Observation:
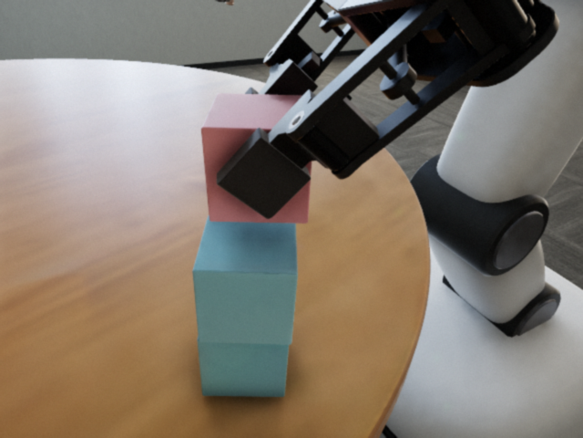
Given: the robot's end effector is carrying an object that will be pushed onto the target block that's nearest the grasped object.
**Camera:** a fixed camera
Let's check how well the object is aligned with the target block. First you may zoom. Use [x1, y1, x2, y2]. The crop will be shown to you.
[140, 110, 390, 360]
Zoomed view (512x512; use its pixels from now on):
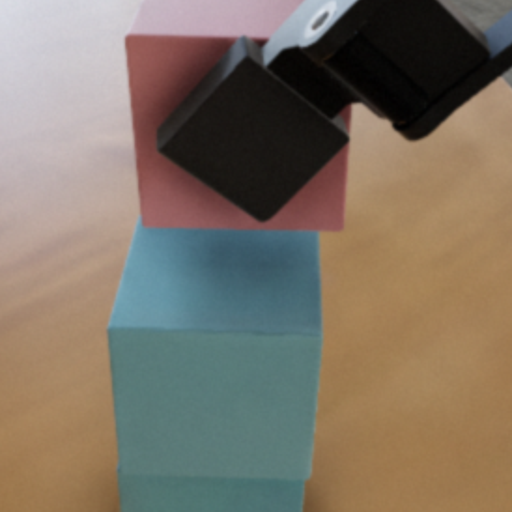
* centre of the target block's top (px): [222, 268]
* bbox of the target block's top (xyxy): [104, 210, 324, 337]
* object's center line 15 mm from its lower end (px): [247, 94]
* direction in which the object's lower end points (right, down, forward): [-0.03, 0.83, 0.55]
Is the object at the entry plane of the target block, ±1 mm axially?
no
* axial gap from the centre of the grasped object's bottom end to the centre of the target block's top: 8 mm
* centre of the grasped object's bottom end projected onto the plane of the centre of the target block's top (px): [247, 217]
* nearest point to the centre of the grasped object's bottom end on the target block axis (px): [222, 227]
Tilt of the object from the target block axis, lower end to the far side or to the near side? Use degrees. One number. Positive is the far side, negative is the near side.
0
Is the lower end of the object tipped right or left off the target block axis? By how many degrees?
2 deg right
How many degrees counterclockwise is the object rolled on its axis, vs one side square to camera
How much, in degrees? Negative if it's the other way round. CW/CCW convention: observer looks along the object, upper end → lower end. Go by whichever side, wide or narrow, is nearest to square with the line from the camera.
-3
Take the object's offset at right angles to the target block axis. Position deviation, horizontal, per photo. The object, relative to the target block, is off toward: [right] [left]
Right
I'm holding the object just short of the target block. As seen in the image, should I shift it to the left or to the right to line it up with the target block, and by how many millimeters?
To the left, 4 mm
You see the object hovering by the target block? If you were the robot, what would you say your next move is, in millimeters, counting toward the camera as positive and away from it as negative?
+14 mm
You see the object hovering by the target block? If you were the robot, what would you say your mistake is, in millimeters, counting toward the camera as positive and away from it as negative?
-14 mm
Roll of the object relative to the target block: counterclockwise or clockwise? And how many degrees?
0 deg
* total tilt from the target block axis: 2 deg
